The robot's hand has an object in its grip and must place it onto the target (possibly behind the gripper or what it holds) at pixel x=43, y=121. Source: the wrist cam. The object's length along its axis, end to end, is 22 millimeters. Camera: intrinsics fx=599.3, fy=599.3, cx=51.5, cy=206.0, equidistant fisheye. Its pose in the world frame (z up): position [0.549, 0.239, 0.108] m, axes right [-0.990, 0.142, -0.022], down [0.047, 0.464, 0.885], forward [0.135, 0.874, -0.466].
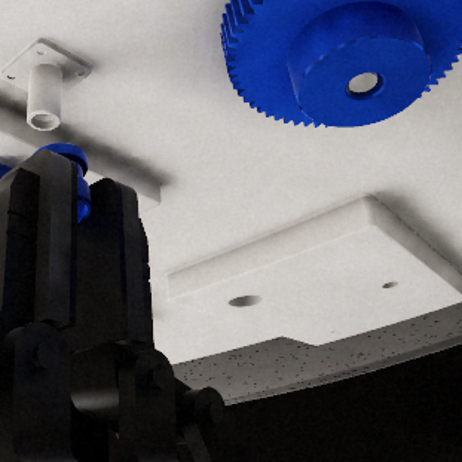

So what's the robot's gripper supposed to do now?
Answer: Swing the object's back end 6° left and 7° to the far side, pivoting on its leading end. Shift the object 3.6 mm left and 1.6 mm to the near side. Then slide it straight on.
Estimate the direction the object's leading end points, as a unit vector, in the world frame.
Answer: [0.12, 0.11, -0.99]
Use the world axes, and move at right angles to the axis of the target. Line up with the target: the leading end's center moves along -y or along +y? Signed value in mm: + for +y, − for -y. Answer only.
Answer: -2.1
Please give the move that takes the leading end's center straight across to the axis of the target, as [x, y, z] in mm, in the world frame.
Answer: [3.3, -2.1, 0.0]
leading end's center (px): (58, 160)
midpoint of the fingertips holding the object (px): (64, 212)
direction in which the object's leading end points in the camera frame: [-0.08, -0.82, 0.57]
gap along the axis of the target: 10.1 mm
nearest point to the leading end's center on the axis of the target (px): (42, 156)
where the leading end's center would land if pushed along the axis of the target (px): (58, 125)
